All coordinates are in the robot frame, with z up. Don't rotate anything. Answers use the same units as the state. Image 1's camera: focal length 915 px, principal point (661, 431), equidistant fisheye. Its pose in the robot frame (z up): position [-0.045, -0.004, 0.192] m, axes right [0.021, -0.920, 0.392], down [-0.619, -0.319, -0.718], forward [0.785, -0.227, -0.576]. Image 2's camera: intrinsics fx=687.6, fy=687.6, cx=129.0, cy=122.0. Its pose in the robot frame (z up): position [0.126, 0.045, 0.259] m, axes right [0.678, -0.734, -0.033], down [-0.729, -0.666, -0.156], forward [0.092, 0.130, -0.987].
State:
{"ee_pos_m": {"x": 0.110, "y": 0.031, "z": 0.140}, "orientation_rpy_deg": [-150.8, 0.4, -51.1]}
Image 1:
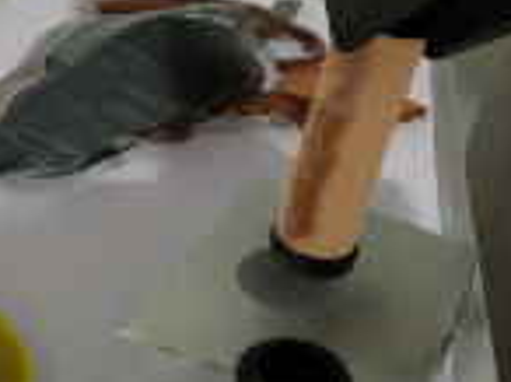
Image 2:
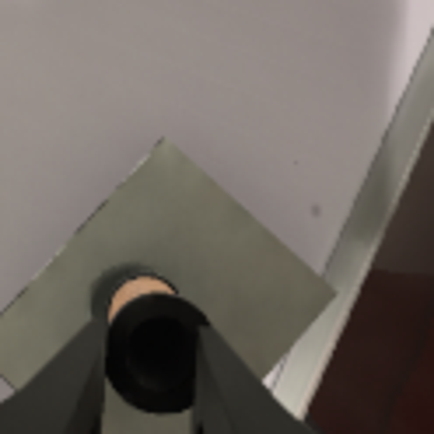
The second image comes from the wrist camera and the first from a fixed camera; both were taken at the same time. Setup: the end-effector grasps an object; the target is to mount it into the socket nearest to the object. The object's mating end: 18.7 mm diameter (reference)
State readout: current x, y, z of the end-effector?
{"x": 0.110, "y": 0.031, "z": 0.140}
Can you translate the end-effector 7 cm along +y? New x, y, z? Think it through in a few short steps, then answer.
Now at {"x": 0.110, "y": 0.031, "z": 0.140}
Move by {"x": 0.000, "y": 0.070, "z": 0.000}
x: 0.110 + 0.000 = 0.110
y: 0.031 + 0.070 = 0.101
z: 0.140 + 0.000 = 0.140
=> {"x": 0.110, "y": 0.101, "z": 0.140}
